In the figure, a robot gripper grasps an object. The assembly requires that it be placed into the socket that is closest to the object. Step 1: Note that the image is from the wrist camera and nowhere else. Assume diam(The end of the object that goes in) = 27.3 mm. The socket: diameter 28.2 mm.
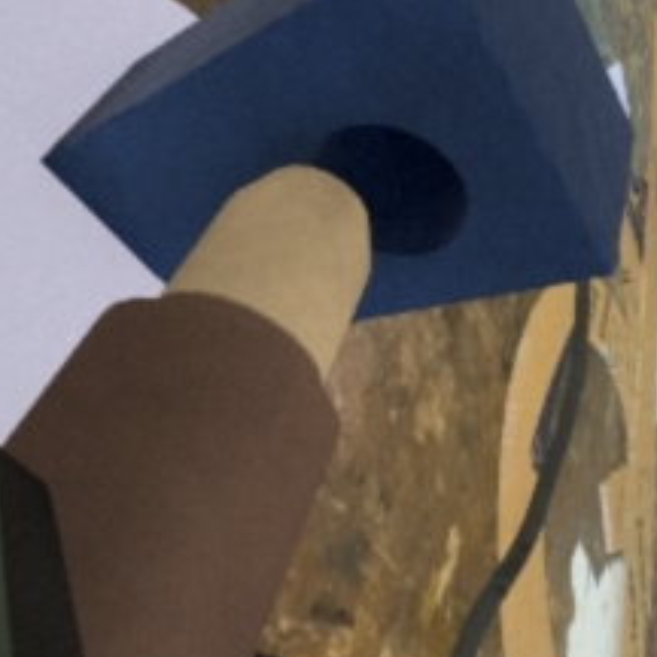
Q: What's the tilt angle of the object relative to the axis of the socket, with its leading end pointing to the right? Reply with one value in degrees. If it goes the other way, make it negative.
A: 0
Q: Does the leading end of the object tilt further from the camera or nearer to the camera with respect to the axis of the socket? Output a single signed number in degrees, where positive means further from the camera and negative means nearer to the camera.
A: -1
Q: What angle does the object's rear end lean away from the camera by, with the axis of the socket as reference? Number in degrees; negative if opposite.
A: 1
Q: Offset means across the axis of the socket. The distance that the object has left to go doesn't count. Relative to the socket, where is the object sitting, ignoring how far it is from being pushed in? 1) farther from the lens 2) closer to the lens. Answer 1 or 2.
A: 2
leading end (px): (316, 207)
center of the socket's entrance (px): (385, 195)
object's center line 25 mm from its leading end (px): (249, 328)
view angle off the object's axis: 49 deg
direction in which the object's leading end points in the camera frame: [0.35, -0.73, 0.59]
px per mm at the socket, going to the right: 5.9
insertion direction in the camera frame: [0.35, -0.72, 0.60]
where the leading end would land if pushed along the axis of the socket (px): (339, 166)
